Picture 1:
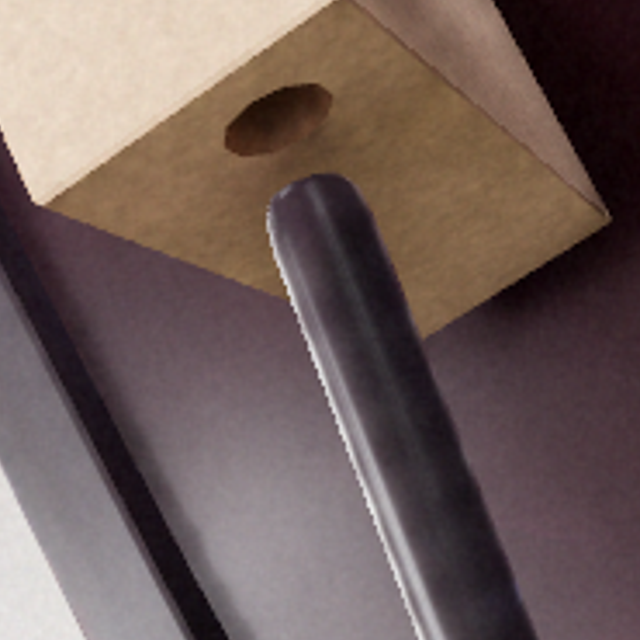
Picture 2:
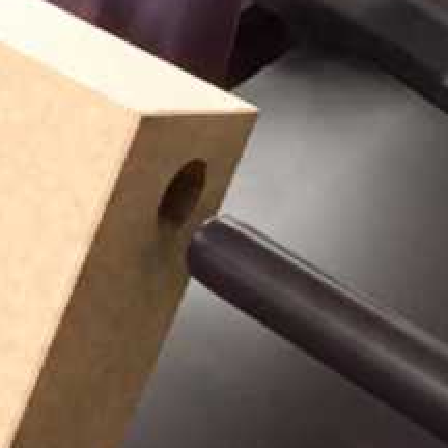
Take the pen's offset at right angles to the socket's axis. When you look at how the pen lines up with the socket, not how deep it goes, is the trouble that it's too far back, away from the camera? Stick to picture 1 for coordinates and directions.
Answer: Yes

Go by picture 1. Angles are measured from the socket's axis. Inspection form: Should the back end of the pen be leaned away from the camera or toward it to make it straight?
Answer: The back end should be leaned 4° toward the camera.

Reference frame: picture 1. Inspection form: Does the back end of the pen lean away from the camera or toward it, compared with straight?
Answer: The back end leans 4° away from the camera.

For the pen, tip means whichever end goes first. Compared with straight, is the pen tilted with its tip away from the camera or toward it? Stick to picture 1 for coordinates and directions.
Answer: It's tilted with its tip toward the camera.

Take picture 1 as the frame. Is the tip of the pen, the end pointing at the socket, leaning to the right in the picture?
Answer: Yes

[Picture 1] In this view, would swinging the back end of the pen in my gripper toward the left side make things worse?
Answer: Yes

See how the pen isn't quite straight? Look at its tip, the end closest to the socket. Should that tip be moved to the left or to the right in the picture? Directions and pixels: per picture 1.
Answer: Left
